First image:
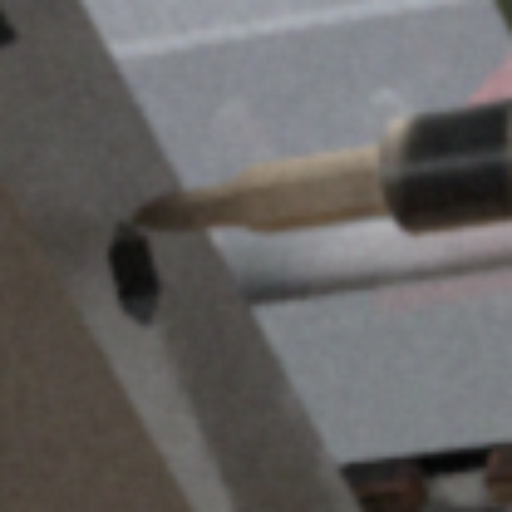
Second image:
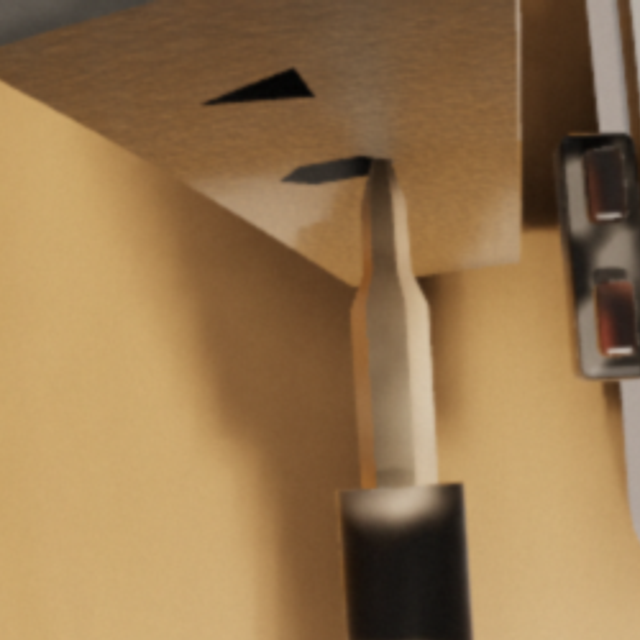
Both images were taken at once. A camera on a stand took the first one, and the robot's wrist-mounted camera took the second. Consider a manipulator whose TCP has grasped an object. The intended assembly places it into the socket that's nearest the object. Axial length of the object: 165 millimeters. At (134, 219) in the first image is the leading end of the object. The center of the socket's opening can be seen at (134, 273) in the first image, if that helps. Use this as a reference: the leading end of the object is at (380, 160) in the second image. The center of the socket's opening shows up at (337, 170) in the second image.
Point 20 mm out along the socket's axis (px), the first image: (442, 216)
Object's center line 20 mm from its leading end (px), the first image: (430, 173)
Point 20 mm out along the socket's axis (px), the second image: (390, 508)
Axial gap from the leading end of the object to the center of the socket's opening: 0.3 mm
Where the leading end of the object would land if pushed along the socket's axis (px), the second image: (380, 156)
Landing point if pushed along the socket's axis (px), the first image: (130, 220)
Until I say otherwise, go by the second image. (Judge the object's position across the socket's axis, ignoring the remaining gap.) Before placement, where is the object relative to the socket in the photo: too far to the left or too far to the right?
It's too far to the right.
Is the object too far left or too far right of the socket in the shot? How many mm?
Right, 2.4 mm
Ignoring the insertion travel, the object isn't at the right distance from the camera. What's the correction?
Move it farther from the camera.
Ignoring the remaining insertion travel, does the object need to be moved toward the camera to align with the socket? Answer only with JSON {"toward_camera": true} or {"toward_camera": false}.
{"toward_camera": false}
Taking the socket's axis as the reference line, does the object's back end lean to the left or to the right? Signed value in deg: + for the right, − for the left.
-5
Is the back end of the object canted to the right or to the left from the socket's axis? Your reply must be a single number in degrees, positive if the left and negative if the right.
5
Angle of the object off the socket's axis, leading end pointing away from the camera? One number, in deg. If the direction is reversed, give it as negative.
1
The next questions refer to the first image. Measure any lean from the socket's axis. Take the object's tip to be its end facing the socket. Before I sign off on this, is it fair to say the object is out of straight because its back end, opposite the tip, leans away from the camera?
No
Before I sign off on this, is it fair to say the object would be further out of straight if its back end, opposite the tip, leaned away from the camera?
No
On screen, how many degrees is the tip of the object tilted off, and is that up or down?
2°, up
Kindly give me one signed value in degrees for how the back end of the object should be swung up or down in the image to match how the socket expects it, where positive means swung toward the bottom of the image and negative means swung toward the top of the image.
-2°
